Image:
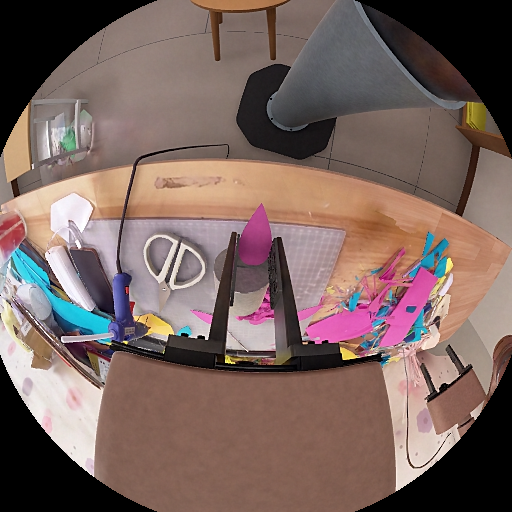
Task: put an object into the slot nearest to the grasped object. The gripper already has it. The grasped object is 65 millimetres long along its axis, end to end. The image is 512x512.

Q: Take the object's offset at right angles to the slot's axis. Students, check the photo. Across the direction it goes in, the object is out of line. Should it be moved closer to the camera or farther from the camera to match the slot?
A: Closer

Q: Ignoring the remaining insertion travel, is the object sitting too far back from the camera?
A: Yes.

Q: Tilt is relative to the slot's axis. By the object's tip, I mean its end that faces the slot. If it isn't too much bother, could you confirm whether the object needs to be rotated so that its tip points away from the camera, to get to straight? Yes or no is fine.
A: Yes

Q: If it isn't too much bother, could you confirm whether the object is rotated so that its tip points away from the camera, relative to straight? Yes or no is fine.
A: No

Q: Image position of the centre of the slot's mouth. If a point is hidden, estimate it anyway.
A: (243, 266)

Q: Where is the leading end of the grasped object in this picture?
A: (252, 264)

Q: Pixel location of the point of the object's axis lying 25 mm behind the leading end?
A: (255, 245)

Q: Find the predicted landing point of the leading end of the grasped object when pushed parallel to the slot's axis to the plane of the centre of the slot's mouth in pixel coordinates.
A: (251, 266)

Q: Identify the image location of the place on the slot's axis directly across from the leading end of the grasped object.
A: (243, 265)

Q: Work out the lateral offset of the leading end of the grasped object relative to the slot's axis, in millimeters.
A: 7.6
